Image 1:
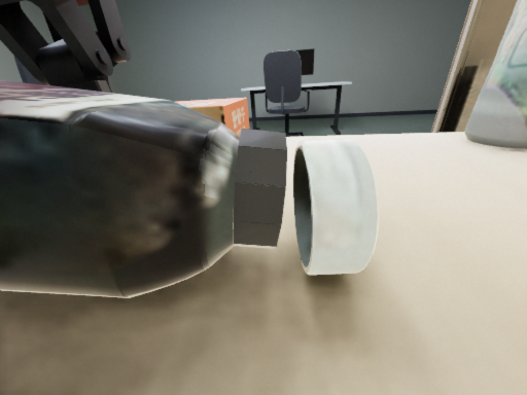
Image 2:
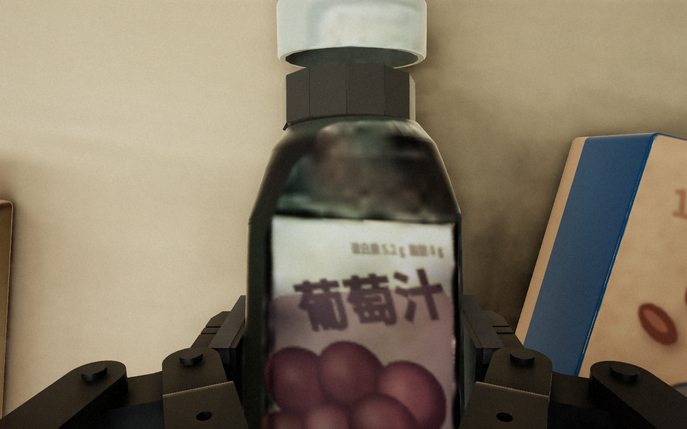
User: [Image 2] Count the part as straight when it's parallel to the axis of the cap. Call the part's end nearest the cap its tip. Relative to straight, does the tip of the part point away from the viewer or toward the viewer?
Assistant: away
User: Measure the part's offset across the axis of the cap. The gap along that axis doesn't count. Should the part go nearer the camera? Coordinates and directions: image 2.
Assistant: No
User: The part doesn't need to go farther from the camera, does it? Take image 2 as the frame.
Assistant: Yes, it does.
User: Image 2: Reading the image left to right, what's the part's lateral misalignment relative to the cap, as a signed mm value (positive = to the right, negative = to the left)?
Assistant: -0.9 mm
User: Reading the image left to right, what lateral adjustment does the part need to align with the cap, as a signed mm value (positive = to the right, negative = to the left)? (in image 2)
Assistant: +0.9 mm
